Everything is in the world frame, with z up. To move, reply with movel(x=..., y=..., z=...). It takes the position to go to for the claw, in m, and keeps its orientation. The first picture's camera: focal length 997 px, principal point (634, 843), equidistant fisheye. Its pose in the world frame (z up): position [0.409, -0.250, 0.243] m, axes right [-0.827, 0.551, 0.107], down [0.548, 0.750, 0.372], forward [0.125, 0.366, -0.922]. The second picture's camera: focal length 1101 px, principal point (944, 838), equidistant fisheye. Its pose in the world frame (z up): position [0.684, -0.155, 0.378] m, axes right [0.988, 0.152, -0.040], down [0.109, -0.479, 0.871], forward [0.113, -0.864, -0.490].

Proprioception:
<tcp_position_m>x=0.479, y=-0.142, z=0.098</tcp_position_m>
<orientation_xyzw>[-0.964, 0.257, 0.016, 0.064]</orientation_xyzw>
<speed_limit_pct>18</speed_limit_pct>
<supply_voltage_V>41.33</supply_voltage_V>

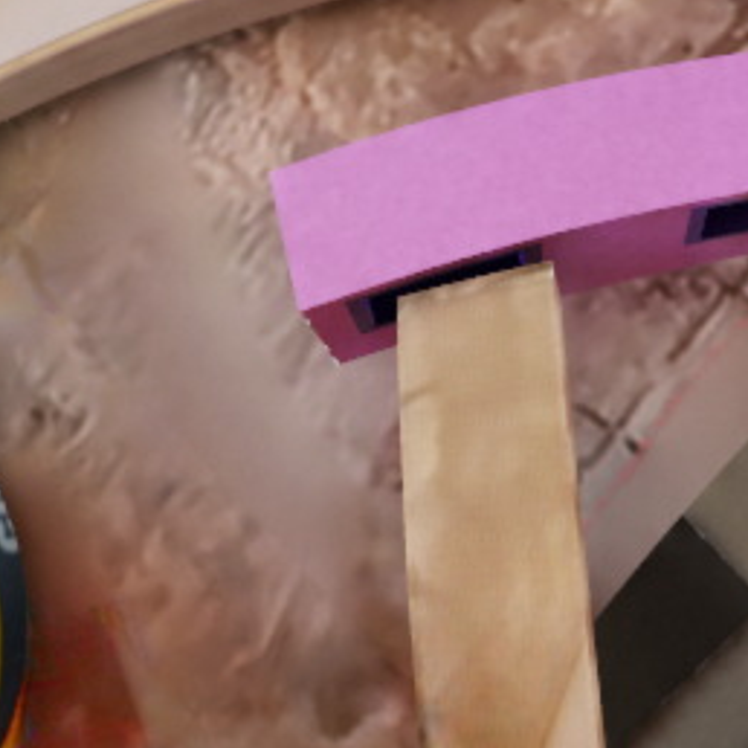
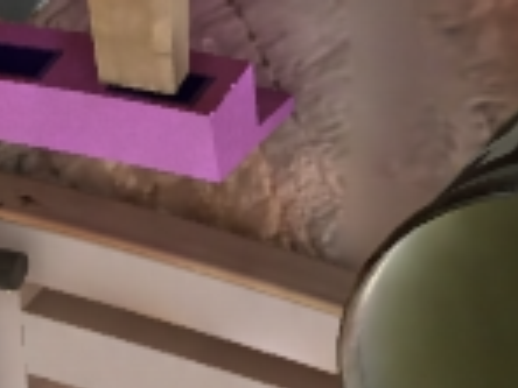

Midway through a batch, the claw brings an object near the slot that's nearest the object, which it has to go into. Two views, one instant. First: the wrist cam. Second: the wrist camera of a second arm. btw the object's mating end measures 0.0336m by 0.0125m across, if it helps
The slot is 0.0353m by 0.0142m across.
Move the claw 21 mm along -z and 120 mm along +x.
movel(x=0.599, y=-0.142, z=0.077)
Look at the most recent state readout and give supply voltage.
41.33 V
